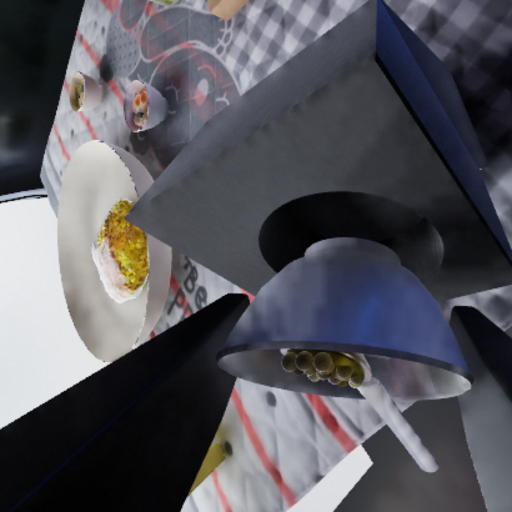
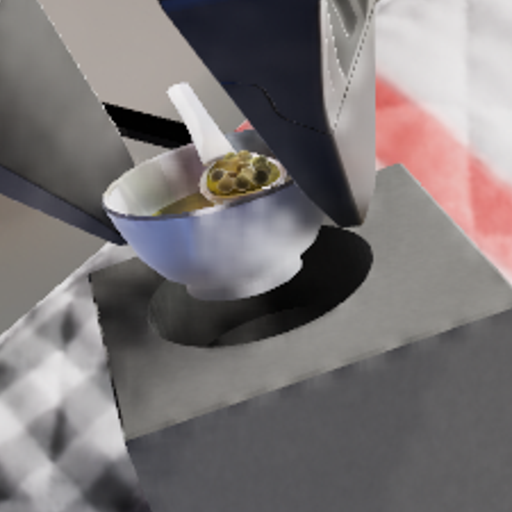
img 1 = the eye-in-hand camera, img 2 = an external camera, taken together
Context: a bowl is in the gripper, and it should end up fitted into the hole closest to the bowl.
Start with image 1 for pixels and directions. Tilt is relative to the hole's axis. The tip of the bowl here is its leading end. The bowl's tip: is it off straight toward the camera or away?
Toward, by 6°.

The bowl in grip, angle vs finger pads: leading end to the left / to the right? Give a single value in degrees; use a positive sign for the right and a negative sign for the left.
1

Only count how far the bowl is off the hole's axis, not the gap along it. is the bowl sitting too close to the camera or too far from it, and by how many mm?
too close to the camera, 2.4 mm

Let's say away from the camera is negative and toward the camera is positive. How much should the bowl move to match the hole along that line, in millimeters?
-2.4 mm
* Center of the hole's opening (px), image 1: (349, 255)
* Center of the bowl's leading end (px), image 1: (352, 262)
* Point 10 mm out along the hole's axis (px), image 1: (346, 300)
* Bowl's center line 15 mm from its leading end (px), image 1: (345, 343)
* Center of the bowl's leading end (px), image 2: (243, 275)
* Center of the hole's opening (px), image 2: (257, 282)
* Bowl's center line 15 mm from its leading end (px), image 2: (223, 196)
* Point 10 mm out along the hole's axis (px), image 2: (241, 234)
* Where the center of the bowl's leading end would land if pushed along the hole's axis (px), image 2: (248, 289)
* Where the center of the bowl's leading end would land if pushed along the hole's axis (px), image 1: (353, 249)

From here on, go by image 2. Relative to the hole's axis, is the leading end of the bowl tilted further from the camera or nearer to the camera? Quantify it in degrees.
5° nearer

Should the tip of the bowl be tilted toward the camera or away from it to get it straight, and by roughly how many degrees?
Away from the camera, 5°
